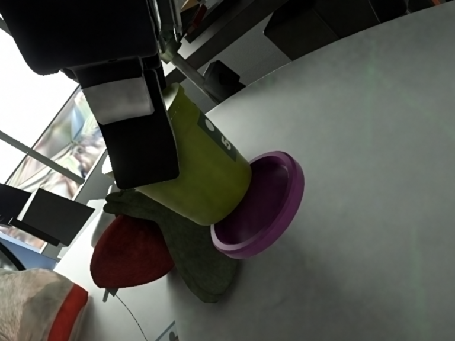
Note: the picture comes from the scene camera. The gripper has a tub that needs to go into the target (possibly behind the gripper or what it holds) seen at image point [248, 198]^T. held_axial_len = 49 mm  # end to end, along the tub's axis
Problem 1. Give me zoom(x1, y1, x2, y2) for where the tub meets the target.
zoom(130, 100, 310, 280)
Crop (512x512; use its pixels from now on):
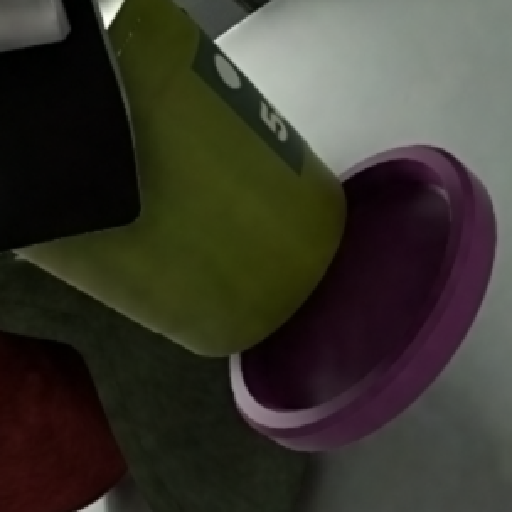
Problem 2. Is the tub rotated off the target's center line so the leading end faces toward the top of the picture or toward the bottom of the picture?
down
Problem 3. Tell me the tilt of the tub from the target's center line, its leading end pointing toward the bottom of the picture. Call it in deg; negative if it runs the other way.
+3
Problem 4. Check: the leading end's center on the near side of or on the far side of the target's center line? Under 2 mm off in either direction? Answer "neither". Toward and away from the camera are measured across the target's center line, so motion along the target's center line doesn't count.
far side
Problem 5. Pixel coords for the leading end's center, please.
[265, 263]
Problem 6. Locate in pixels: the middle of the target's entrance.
[337, 279]
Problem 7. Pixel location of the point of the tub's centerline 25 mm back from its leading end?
[153, 172]
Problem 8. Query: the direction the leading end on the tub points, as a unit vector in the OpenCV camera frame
[0.68, 0.59, 0.43]
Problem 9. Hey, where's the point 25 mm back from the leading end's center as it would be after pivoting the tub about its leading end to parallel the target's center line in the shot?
[147, 180]
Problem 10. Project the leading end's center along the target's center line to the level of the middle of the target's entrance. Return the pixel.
[275, 270]
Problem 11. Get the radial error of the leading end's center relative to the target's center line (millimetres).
18 mm
